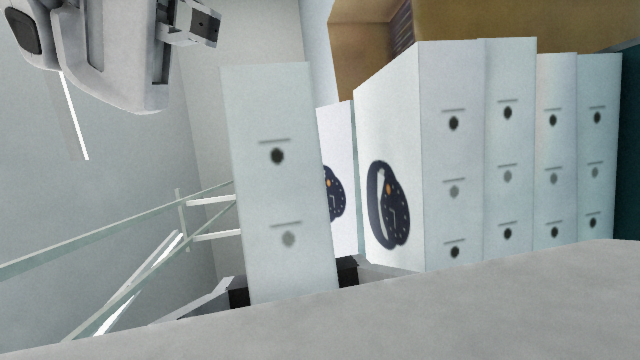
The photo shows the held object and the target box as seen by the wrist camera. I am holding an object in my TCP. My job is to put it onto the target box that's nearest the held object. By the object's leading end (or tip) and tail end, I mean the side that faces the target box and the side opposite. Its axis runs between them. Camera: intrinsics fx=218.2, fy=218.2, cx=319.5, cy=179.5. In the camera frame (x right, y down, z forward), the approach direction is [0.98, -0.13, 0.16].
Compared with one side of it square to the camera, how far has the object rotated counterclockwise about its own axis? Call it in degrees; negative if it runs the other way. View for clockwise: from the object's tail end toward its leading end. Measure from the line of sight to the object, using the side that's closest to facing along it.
-16.6
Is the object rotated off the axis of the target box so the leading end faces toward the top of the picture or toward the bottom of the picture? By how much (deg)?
down, 0.3 degrees
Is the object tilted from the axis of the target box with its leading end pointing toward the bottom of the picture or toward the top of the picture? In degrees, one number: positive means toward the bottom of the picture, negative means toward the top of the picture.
+0.3
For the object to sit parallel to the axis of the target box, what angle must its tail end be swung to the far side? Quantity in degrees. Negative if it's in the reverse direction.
-0.9
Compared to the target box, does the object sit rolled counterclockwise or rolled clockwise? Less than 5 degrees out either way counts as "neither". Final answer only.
counterclockwise
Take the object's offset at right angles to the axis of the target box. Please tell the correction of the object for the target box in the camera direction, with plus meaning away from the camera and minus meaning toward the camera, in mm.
+6.7 mm
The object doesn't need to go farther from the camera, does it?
Yes, it does.
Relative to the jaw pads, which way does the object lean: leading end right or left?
right
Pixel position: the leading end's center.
(321, 239)
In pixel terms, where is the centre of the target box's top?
(383, 205)
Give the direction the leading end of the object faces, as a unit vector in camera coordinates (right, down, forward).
[0.98, -0.13, 0.14]
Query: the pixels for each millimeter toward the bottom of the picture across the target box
1.6
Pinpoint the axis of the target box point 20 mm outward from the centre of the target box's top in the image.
(354, 209)
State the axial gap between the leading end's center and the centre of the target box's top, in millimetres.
44.6 mm
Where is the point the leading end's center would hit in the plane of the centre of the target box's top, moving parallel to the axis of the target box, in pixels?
(393, 226)
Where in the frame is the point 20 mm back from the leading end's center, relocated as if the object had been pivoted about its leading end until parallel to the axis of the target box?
(286, 245)
